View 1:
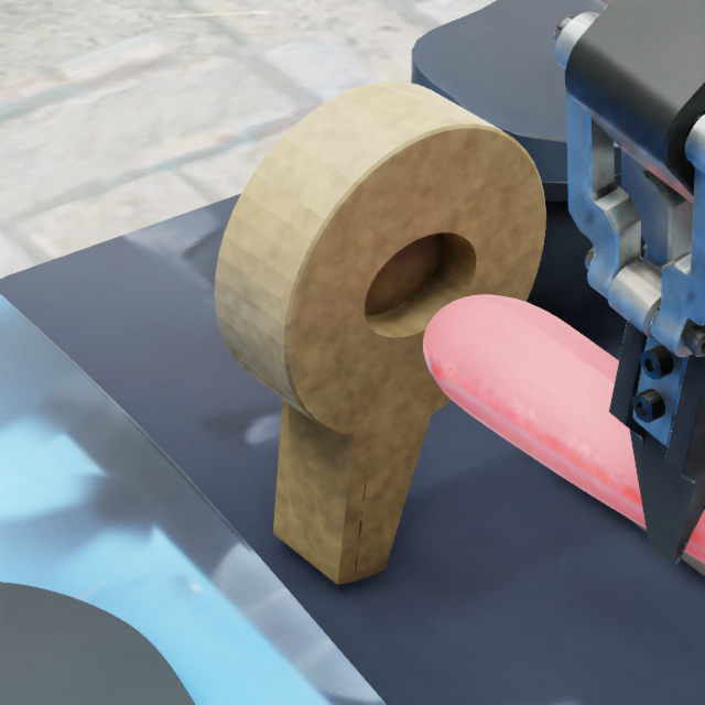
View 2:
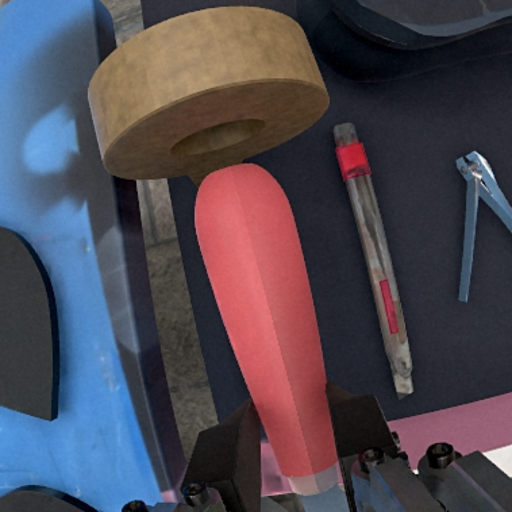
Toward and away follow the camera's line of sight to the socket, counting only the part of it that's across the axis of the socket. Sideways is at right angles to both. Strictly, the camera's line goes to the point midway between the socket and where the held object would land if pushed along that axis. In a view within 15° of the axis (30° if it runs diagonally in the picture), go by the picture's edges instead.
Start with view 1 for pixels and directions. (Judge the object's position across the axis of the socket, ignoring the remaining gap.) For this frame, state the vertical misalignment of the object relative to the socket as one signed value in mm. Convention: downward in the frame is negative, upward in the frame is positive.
-3.4 mm
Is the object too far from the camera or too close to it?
Too far from the camera, by 3.3 mm.
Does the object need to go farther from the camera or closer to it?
Closer to the camera, by 3.3 mm.
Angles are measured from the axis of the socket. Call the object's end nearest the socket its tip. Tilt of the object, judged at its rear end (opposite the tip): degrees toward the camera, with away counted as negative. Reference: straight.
2°
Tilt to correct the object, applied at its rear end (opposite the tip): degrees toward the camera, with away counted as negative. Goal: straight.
-2°
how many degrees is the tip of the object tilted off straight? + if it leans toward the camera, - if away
-2°
